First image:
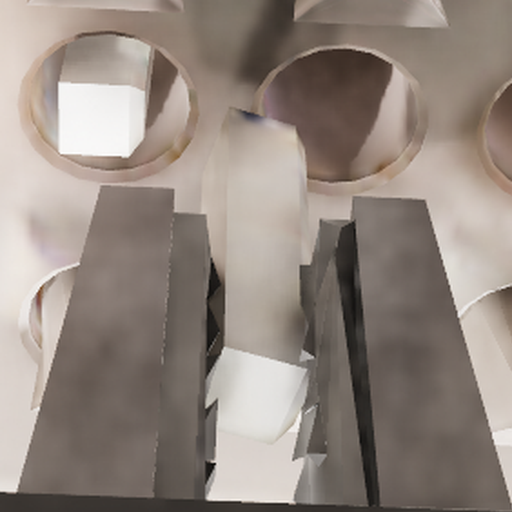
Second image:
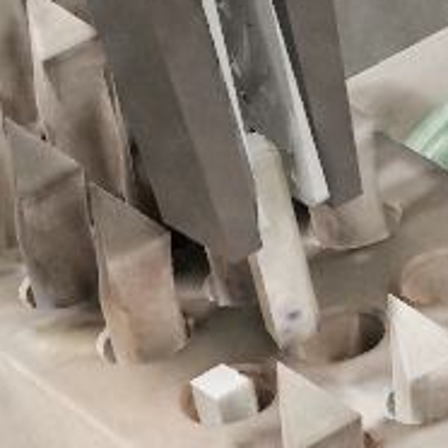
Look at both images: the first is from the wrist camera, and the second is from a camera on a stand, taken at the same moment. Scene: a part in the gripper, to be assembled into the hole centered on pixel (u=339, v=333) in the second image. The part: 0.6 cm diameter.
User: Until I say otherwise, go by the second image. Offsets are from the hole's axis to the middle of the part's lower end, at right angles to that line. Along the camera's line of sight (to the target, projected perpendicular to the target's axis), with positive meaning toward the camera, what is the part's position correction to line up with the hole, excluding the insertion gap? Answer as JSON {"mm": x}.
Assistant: {"mm": -3.2}
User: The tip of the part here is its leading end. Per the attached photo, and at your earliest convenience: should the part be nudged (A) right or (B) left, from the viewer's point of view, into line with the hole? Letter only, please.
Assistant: A
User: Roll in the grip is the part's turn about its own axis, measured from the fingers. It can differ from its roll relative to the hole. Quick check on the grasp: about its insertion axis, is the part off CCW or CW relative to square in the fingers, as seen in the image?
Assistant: CW
